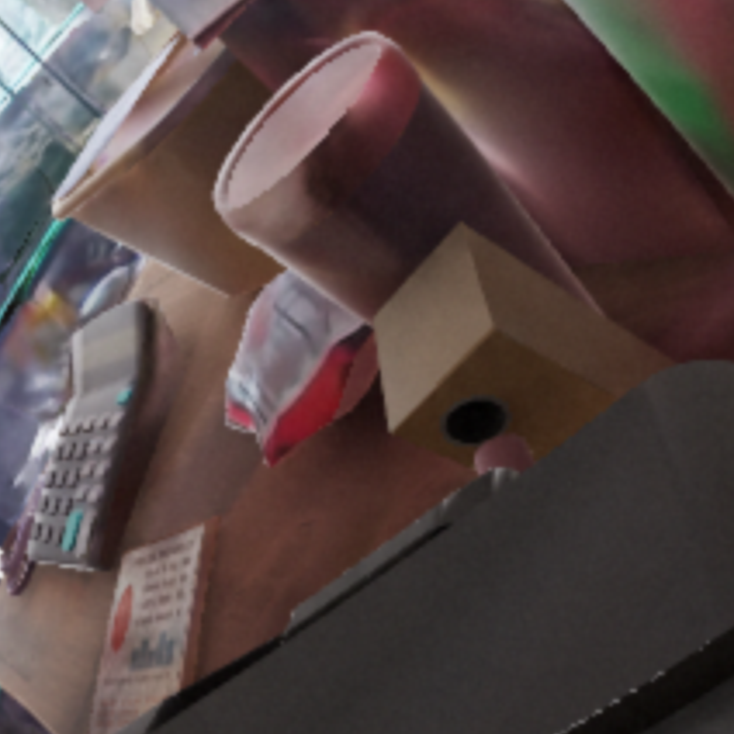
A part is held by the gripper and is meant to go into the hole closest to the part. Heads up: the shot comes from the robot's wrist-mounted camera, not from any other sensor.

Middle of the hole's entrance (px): [475, 422]
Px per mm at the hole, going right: 5.4
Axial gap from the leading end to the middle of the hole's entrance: 10.4 mm
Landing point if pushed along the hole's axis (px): [488, 411]
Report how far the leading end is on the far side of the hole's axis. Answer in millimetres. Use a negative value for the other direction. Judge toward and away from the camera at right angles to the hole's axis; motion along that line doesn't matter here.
-1.8
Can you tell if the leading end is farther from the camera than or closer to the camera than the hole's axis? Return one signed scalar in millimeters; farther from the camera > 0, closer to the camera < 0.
-1.8
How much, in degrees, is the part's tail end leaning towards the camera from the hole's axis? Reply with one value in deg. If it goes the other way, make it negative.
-4
